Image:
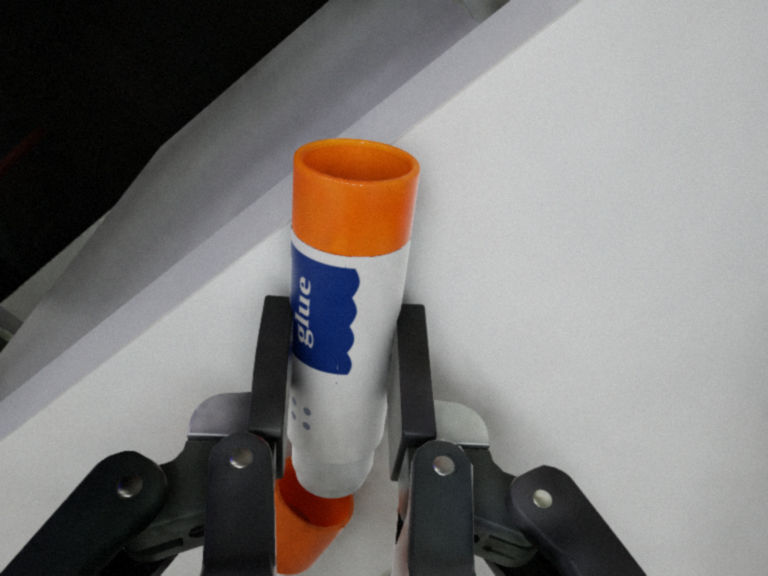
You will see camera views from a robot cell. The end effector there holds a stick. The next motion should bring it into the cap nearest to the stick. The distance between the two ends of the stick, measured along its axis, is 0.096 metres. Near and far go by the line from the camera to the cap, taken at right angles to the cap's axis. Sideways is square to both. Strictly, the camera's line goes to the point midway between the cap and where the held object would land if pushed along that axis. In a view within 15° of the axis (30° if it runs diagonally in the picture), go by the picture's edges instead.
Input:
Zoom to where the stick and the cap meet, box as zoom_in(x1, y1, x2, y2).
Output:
zoom_in(120, 116, 580, 576)
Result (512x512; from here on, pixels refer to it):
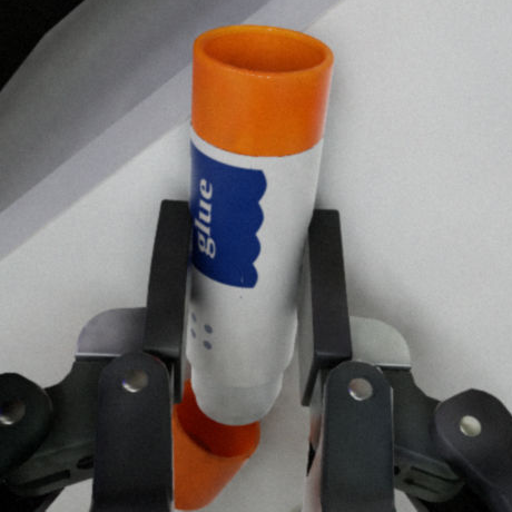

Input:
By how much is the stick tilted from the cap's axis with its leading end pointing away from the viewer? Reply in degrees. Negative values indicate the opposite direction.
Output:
12

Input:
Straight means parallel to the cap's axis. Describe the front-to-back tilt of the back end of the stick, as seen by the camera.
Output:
Leaning toward the camera

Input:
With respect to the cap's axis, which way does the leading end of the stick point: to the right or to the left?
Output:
right

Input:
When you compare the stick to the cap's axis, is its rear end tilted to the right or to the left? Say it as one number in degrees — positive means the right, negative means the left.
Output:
-22
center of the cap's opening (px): (217,416)
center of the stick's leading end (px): (235,392)
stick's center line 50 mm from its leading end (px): (248,240)
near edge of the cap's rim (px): (196,444)
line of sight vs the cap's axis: 46 deg
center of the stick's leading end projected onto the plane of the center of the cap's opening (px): (217,417)
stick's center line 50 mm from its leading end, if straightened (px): (336,259)
